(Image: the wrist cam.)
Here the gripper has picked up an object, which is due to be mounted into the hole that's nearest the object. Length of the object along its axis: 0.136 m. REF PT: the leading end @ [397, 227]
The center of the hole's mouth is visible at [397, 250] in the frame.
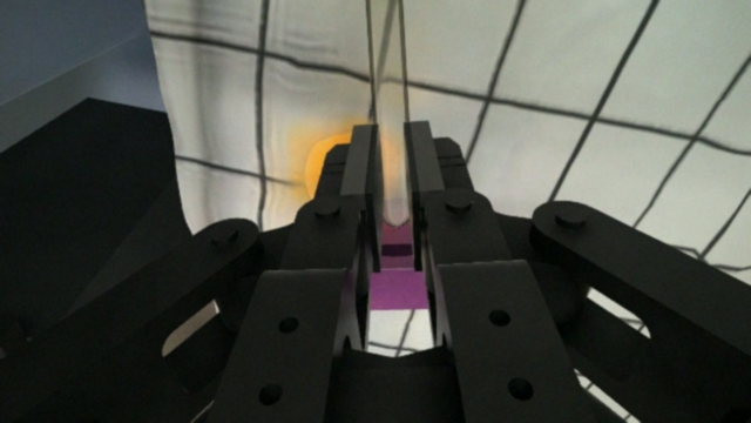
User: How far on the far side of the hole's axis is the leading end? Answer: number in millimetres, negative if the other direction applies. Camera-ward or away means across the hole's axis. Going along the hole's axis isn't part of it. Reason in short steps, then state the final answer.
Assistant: Leading end at [397, 227], hole at [397, 250]
Gap along the axis ≈ 14.2 mm
Pushed straight in, it lands at [398, 260]
Its miss has a component of 10.5 px nearer to the camera
Scale that way ≈ 2.01 px/mm
Offset = 10.5 / 2.01 = 5.2 mm
Answer: -5.2
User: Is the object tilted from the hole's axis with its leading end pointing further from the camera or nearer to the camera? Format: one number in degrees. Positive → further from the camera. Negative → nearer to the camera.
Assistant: -13
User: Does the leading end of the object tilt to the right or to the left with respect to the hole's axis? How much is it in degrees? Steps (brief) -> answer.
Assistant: Leading end at [397, 227]
50 mm back along its center line: [387, 56]
If it were straight, that would be at [389, 64]
The difference has a component of 1.1 px to the left
At about 3.97 px/mm, that's 1.1 / 3.97 = 0.3 mm
Its tail end leans asin(0.3 / 50) = 0° that way
Answer: 0°
